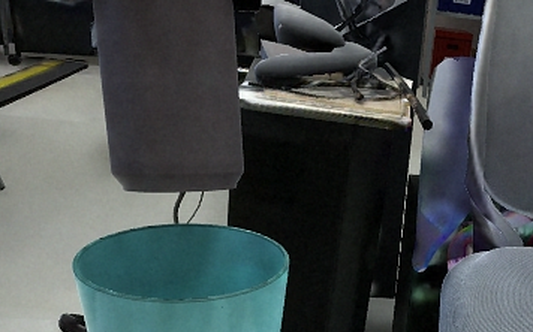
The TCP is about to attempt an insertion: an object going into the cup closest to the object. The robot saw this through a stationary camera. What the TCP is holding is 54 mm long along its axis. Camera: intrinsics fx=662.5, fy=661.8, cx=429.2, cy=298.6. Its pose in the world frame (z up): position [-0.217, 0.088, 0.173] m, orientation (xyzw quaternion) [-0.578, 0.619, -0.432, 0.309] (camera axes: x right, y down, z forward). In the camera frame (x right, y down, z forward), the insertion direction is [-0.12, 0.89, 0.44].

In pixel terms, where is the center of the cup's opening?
(186, 258)
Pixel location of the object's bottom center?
(181, 188)
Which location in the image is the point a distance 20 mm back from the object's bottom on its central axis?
(173, 96)
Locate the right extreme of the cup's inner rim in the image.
(283, 256)
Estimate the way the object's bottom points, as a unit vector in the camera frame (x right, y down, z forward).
[0.00, 0.97, 0.23]
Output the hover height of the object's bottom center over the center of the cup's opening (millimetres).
17
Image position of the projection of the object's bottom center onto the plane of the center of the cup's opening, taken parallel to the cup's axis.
(184, 258)
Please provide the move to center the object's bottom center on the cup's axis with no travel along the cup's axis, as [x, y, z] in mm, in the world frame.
[0.5, -0.3, 0.0]
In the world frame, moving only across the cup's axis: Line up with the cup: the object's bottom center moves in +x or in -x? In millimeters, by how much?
0 mm
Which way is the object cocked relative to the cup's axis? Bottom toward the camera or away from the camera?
toward
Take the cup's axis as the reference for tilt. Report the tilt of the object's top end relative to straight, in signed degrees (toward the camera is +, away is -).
-14°
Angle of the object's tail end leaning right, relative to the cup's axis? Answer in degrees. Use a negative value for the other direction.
-2
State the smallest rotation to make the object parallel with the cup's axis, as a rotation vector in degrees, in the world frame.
[5, -14, 0]
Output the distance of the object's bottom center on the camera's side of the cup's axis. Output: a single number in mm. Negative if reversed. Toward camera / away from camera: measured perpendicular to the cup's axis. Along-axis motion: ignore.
0
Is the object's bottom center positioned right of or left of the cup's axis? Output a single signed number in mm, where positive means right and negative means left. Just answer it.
0
